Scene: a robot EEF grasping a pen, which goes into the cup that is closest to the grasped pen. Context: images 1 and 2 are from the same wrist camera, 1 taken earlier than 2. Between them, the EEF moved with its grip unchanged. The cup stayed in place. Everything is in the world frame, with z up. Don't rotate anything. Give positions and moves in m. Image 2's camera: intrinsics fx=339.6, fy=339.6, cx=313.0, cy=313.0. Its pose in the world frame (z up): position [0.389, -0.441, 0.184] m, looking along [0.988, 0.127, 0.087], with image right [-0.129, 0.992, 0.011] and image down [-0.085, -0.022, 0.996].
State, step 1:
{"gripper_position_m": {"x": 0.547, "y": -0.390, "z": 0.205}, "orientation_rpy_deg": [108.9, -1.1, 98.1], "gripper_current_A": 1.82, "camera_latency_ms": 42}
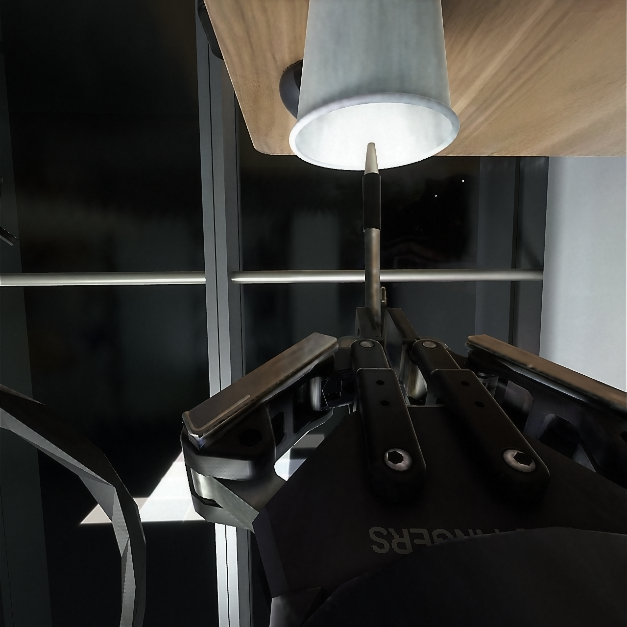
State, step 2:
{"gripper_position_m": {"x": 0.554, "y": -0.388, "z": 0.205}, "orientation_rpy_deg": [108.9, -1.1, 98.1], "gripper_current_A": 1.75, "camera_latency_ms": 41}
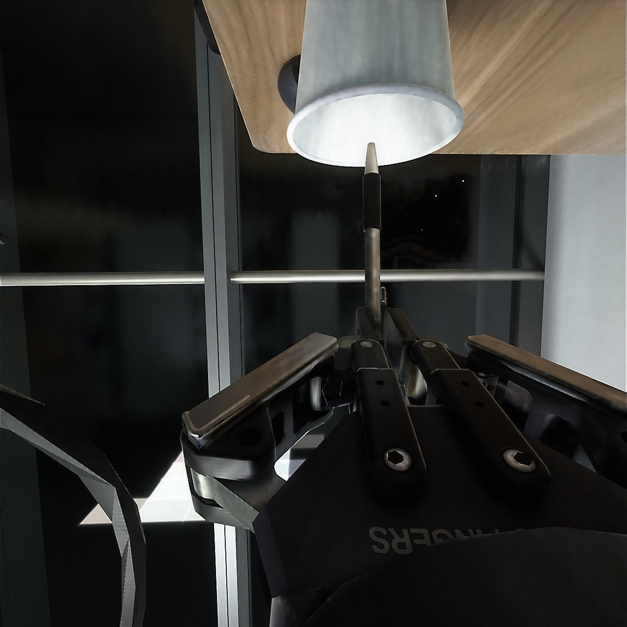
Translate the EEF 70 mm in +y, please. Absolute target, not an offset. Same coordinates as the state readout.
{"x": 0.554, "y": -0.318, "z": 0.205}

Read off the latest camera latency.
41 ms
